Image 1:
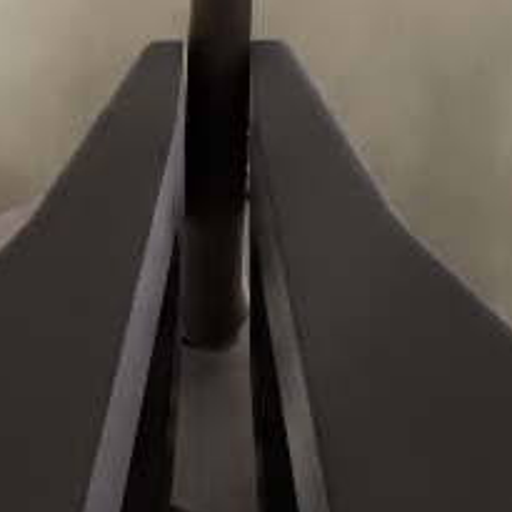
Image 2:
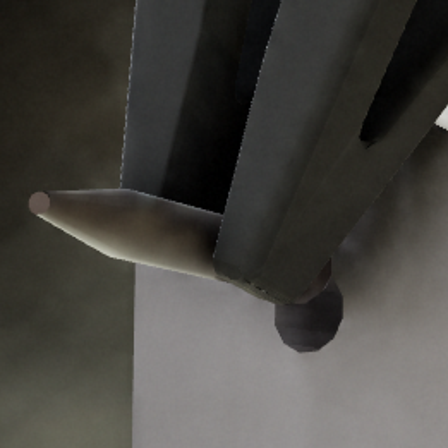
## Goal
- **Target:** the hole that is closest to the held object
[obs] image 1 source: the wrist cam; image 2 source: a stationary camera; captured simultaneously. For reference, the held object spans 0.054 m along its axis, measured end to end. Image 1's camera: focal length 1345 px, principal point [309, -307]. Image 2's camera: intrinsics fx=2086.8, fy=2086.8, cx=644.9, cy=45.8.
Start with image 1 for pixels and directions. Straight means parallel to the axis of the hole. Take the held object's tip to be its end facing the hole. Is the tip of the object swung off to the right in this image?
Yes.

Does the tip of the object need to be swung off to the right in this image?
No.

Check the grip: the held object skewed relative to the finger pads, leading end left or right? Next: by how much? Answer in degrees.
left, 1.4°

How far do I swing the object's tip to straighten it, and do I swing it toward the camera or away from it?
7.2°, toward the camera

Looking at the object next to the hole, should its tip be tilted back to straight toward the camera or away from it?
Its tip should be tilted back toward the camera.

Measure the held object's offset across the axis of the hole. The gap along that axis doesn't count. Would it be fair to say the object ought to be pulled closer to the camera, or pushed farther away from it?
pushed

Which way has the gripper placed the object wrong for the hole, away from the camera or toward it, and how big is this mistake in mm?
Toward the camera, 4 mm.

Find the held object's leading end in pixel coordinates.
[211, 321]

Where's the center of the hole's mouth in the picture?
[202, 319]

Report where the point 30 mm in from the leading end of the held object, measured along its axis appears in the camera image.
[219, 32]

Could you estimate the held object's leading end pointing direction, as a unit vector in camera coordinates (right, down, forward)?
[-0.05, 0.94, 0.33]

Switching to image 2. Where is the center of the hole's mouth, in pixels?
[308, 310]

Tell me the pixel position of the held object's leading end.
[302, 267]

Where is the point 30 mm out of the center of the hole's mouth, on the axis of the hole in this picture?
[97, 278]

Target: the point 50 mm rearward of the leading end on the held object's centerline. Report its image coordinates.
[65, 208]

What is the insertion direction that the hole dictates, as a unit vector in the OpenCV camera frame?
[0.44, 0.20, 0.88]

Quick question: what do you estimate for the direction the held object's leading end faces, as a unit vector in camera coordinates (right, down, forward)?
[0.18, 0.19, 0.97]

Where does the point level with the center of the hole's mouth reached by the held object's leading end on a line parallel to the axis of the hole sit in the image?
[322, 271]

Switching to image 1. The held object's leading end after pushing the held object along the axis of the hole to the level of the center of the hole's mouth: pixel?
[200, 350]

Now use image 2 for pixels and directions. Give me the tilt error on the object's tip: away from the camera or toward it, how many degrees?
Away from the camera, 16.0°
